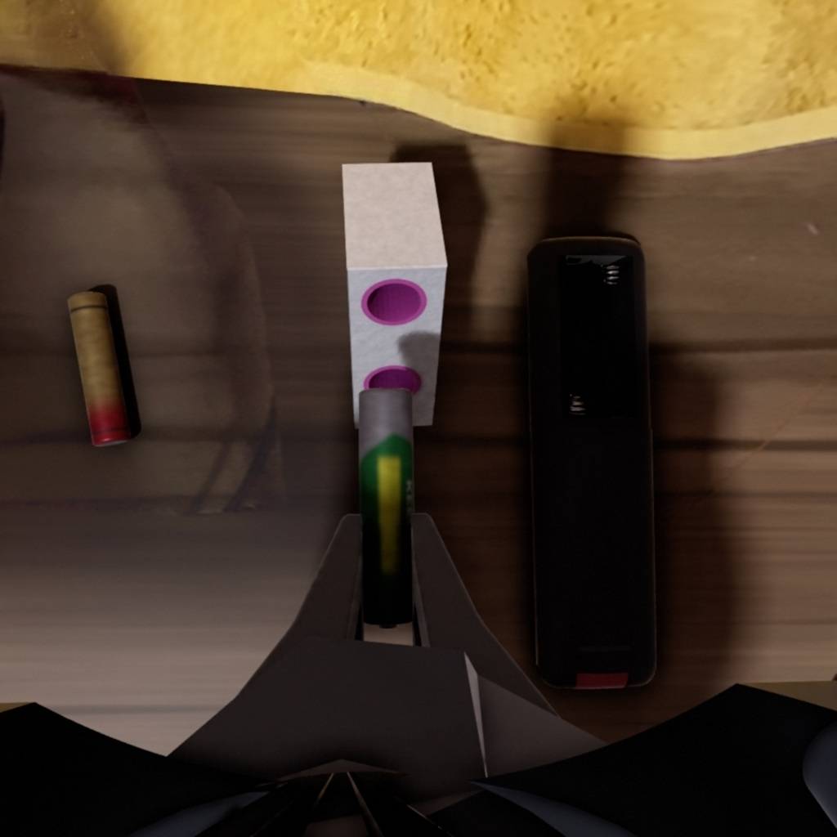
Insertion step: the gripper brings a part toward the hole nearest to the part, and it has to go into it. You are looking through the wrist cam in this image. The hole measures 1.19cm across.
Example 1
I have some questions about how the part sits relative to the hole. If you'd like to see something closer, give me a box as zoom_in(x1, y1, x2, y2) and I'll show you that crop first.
zoom_in(100, 120, 570, 590)
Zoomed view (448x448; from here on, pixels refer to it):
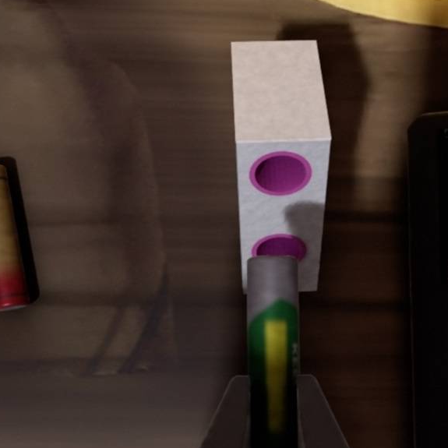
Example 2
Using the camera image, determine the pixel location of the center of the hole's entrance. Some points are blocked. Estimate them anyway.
[280, 174]
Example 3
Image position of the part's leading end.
[272, 257]
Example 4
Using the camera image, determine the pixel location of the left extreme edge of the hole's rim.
[254, 176]
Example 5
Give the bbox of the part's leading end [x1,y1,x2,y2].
[246, 254, 297, 260]
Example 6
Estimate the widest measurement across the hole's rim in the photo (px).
52 px
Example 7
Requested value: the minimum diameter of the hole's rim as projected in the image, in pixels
37 px
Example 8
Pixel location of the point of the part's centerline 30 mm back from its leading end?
[274, 408]
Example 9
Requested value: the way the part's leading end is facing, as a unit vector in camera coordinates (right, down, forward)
[-0.02, -1.00, 0.09]
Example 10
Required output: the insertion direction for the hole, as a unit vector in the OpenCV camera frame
[-0.09, -0.81, 0.58]
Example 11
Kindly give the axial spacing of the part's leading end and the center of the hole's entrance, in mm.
28.0 mm
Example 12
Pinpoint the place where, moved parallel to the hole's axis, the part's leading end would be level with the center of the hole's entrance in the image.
[264, 158]
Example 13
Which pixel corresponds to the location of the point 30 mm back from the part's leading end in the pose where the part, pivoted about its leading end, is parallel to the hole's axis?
[282, 391]
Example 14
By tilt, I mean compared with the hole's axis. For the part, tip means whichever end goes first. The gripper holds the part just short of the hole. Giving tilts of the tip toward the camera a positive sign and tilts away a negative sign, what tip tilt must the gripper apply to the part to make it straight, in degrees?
-31°
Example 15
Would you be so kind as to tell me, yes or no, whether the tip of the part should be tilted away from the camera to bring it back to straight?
Yes
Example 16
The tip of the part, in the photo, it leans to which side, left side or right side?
right
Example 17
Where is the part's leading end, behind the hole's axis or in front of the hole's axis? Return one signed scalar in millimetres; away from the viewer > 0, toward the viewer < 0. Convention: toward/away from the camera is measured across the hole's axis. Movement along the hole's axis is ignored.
-5.4
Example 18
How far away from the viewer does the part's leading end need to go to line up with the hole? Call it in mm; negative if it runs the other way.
5.4
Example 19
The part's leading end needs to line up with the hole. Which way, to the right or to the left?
Right
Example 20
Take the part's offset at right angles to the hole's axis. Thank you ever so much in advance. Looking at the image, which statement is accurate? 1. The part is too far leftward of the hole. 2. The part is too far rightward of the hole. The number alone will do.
1
